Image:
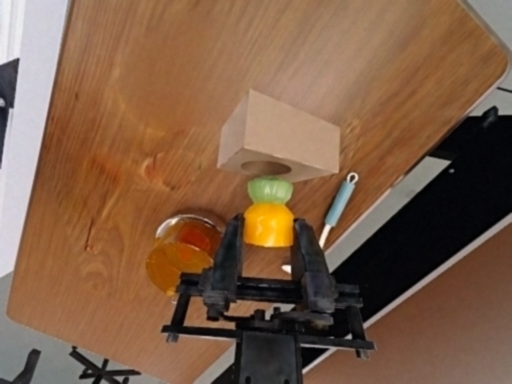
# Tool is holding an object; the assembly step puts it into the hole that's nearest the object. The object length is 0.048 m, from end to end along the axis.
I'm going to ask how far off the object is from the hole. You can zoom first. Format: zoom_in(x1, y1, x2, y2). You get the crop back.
zoom_in(200, 130, 320, 250)
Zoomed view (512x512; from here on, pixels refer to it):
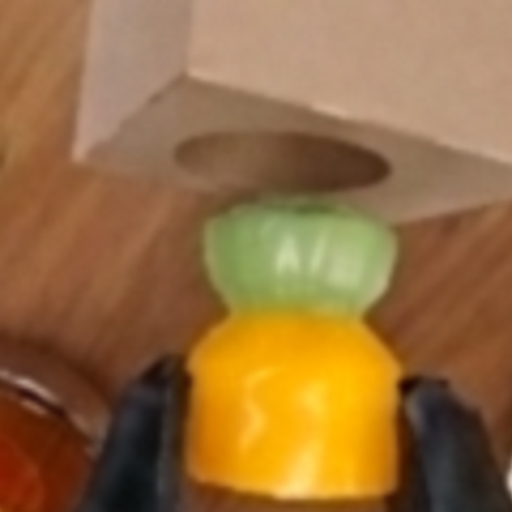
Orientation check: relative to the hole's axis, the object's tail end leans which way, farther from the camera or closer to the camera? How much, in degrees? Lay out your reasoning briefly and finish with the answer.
If it were straight, the object would be seen about 77° from end-on
It's seen about 79° from end-on
Its tail end leans 79 - 77 = 2° farther from the camera, so its leading end points closer to the camera
Answer: 2 degrees farther
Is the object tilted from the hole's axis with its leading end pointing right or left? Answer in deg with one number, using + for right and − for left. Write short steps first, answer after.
Leading end at [304, 202]
30 mm back along its center line: [293, 376]
If it were straight, that would be at [291, 376]
The difference has a component of 1.9 px right
At about 5.96 px/mm, that's 1.9 / 5.96 = 0.3 mm
Its tail end leans asin(0.3 / 30) = 1° that way, so its leading end points left
Answer: -1
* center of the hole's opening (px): [280, 166]
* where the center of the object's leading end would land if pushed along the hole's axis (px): [307, 167]
